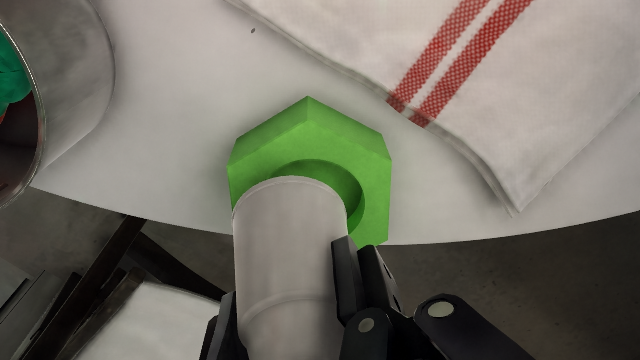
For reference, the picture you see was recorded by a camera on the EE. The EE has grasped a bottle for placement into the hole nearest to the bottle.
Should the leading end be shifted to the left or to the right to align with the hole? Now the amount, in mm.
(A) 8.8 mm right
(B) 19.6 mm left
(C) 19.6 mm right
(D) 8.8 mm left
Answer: A

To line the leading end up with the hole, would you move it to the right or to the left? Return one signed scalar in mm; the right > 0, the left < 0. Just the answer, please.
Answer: 8.8

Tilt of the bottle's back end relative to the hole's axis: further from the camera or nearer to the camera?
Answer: further

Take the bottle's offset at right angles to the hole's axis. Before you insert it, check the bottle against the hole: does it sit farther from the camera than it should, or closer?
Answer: Closer

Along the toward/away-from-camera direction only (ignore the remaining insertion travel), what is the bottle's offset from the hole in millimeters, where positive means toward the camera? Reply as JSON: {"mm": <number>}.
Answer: {"mm": 3.3}

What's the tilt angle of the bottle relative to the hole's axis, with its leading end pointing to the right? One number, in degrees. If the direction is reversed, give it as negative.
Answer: -5

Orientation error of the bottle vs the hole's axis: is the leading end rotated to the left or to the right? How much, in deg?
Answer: 5° left
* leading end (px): [289, 220]
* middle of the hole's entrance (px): [310, 205]
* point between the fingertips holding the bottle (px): [296, 277]
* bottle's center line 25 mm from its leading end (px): [292, 264]
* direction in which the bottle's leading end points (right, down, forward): [-0.10, -0.56, 0.82]
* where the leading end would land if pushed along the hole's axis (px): [291, 198]
